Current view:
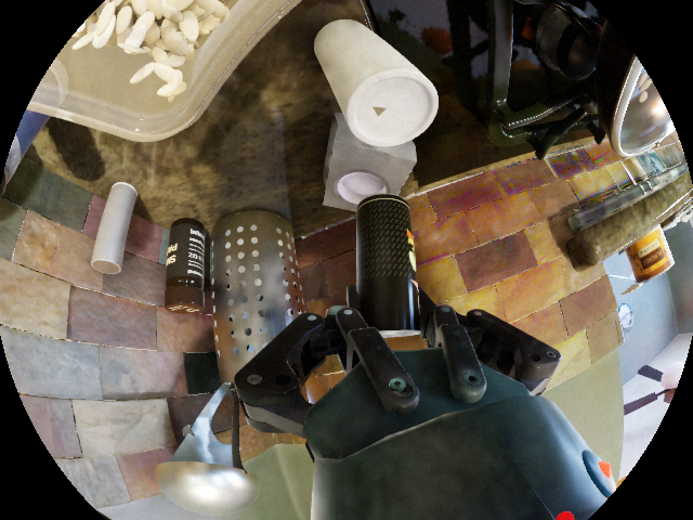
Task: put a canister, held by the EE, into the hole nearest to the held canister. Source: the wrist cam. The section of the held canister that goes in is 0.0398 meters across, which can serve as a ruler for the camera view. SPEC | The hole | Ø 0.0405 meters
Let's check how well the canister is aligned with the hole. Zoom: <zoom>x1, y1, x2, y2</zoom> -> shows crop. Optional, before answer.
<zoom>190, 130, 480, 420</zoom>
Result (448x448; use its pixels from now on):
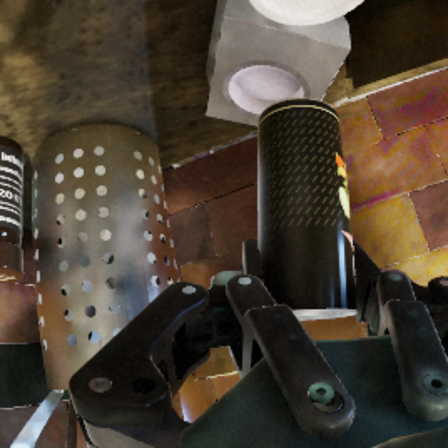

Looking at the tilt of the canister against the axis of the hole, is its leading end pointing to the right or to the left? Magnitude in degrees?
7° left

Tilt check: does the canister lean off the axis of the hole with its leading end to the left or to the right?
left

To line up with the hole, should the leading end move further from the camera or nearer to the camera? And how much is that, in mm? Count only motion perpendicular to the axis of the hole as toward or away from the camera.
7.0 mm further

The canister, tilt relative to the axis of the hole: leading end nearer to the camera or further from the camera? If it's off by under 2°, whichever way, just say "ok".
nearer

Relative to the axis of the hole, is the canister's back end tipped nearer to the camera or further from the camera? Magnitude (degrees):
4° further
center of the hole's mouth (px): [265, 92]
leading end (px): [298, 121]
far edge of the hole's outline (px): [265, 115]
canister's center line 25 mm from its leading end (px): [302, 167]
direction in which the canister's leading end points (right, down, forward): [0.00, -0.93, 0.37]
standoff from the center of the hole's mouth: 23.4 mm
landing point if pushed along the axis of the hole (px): [300, 86]
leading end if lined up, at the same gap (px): [261, 126]
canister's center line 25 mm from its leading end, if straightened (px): [295, 165]
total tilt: 8°
